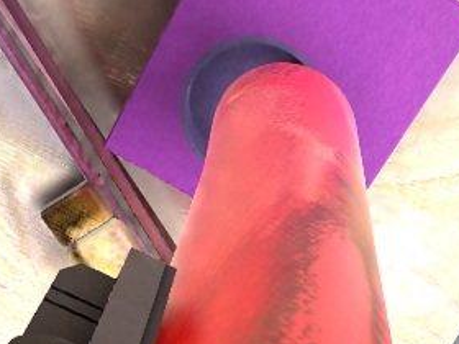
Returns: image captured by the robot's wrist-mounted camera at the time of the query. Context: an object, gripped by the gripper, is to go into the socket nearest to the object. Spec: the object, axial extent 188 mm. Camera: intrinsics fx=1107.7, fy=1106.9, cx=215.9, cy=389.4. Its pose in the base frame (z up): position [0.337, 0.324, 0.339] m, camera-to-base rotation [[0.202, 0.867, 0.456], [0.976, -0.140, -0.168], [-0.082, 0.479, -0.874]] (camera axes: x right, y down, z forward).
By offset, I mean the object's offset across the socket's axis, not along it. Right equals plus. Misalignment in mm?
9.0 mm
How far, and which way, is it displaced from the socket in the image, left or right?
9.0 mm right
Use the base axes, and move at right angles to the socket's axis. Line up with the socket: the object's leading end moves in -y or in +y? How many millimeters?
9.0 mm -y
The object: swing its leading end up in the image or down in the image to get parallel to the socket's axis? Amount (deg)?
1 degree up
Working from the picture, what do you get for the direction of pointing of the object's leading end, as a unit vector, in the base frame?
[0.02, 0.00, -1.00]
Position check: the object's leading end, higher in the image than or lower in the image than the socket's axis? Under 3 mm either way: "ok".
ok
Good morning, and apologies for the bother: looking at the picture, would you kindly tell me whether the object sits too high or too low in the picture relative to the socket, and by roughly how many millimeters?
Too high, by 0.9 mm
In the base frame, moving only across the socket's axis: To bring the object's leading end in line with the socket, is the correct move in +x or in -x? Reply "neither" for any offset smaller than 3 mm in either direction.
neither
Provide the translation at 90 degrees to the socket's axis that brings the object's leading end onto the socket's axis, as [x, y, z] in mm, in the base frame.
[-1.0, -9.0, 0.0]
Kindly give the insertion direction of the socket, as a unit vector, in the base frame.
[0.00, 0.00, -1.00]
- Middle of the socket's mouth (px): (254, 112)
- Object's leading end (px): (284, 134)
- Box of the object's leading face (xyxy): [212, 61, 356, 203]
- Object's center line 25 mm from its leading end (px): (280, 161)
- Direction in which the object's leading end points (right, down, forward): [0.09, -0.46, 0.88]
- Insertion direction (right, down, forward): [0.08, -0.48, 0.87]
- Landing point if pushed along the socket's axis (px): (286, 110)
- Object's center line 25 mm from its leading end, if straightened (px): (281, 163)
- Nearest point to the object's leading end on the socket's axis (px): (249, 136)
